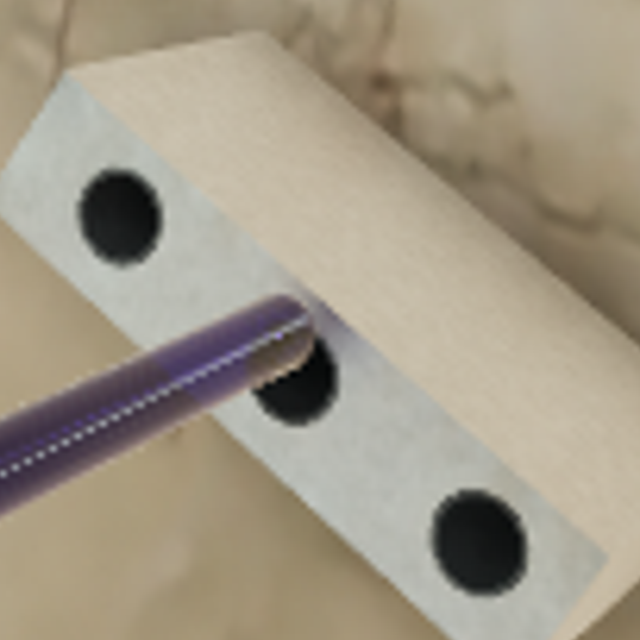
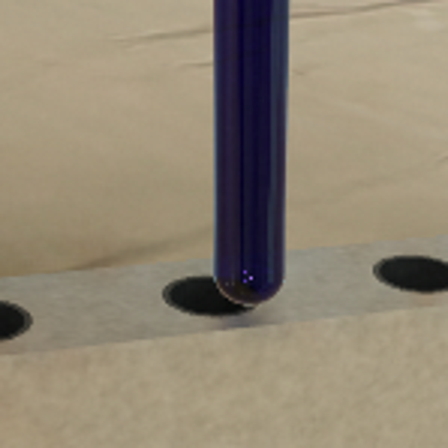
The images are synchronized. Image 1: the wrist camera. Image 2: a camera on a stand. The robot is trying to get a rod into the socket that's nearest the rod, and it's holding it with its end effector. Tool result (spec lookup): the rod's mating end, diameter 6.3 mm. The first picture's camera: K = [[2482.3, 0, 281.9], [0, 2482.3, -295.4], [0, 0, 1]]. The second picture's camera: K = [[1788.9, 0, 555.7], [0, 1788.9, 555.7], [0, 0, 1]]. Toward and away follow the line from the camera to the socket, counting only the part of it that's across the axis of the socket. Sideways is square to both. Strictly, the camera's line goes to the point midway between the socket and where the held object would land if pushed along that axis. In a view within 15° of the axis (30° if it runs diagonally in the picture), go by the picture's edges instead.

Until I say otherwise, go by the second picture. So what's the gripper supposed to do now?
Move the rod 3.3 mm left and 2.8 mm away from the camera. Then push it straight in.
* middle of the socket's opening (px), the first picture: (292, 374)
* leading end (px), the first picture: (292, 325)
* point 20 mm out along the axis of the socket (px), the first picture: (179, 428)
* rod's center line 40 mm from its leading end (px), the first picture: (51, 442)
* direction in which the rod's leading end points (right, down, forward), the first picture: [0.43, 0.02, 0.90]
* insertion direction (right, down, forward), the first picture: [0.45, 0.03, 0.89]
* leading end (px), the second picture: (248, 301)
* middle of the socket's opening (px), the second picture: (211, 295)
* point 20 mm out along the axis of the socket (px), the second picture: (215, 81)
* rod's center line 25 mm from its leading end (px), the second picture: (251, 25)
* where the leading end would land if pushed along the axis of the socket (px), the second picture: (248, 311)
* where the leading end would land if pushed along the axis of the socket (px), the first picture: (297, 323)
